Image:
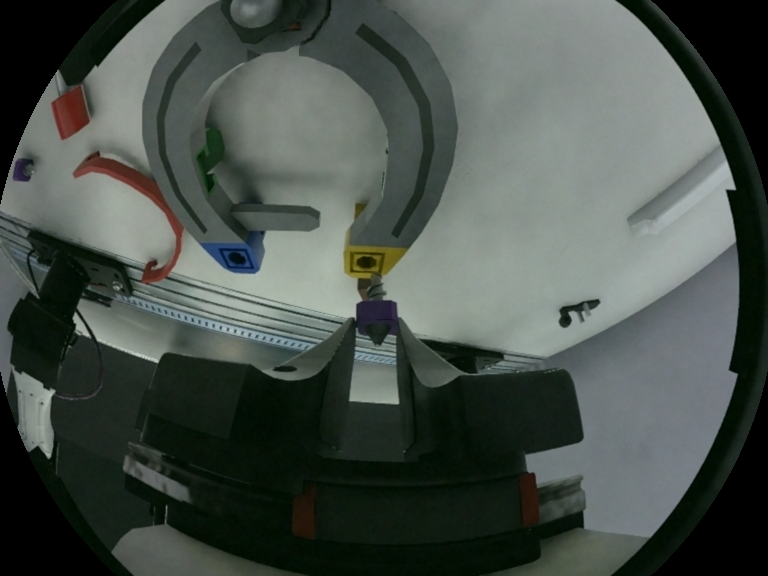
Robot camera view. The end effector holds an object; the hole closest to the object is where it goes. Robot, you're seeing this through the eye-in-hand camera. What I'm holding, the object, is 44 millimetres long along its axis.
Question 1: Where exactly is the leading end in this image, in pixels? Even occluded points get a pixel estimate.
(376, 273)
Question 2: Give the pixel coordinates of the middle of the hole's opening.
(366, 263)
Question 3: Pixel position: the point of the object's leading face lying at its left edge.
(370, 273)
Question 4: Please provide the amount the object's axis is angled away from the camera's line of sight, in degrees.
55.5
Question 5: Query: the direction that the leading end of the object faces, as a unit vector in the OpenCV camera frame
[-0.03, -0.85, 0.52]
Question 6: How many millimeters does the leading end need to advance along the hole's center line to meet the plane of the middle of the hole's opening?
8 mm
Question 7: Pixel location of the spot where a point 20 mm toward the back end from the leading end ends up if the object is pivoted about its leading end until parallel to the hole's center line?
(376, 303)
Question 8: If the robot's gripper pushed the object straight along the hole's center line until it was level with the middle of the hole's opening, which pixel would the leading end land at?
(376, 262)
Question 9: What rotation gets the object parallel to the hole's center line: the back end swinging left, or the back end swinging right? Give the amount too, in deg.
0.0 degrees
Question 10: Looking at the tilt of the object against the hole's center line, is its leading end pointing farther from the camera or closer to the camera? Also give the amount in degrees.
1.4 degrees closer
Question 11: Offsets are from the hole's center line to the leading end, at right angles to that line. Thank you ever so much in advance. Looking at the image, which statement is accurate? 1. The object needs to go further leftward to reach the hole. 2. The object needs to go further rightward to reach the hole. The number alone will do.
1
